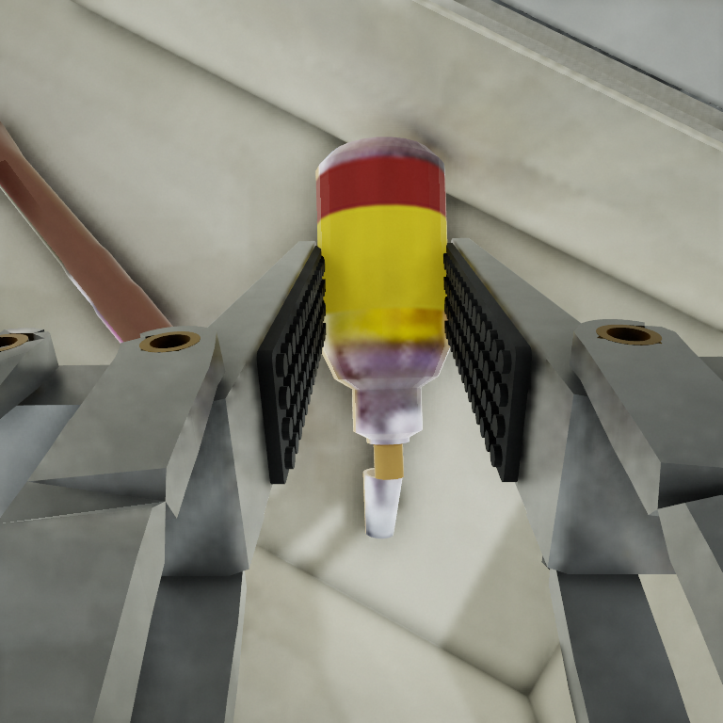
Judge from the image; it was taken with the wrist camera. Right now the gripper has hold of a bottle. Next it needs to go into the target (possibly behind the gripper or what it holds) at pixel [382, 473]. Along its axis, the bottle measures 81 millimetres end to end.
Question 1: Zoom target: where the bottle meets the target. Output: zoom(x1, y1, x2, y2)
zoom(280, 340, 470, 530)
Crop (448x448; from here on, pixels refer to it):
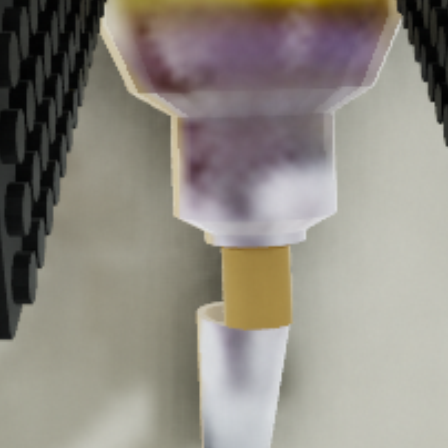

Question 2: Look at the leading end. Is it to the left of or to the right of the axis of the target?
right

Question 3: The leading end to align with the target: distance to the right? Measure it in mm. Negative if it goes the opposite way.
-1.7

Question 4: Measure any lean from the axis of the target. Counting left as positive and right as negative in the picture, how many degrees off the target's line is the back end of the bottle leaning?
5°

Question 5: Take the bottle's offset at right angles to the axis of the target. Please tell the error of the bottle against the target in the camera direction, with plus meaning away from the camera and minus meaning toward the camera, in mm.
-8.4 mm

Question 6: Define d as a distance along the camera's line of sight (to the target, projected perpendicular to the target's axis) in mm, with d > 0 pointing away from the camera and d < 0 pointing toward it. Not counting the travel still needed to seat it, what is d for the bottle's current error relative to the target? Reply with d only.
-8.4

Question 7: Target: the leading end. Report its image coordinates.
(258, 322)

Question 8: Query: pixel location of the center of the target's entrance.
(243, 314)

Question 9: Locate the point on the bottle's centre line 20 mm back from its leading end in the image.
(252, 135)

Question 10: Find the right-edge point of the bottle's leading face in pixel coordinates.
(293, 322)

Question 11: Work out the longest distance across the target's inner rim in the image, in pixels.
77

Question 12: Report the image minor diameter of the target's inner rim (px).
21

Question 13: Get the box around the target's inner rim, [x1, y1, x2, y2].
[205, 304, 281, 326]

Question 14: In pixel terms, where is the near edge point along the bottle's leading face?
(258, 329)

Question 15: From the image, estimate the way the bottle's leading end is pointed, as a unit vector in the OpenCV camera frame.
[0.03, 1.00, -0.02]

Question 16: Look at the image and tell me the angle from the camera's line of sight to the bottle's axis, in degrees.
79

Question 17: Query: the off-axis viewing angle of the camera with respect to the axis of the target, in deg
74

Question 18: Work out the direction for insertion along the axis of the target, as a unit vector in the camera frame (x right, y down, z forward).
[-0.05, 1.00, 0.07]

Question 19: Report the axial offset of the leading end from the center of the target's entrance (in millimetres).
1.6

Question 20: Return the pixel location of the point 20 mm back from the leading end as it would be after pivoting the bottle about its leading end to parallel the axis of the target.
(269, 137)

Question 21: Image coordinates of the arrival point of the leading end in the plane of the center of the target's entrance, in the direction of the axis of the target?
(257, 337)

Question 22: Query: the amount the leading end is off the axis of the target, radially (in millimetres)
8.5
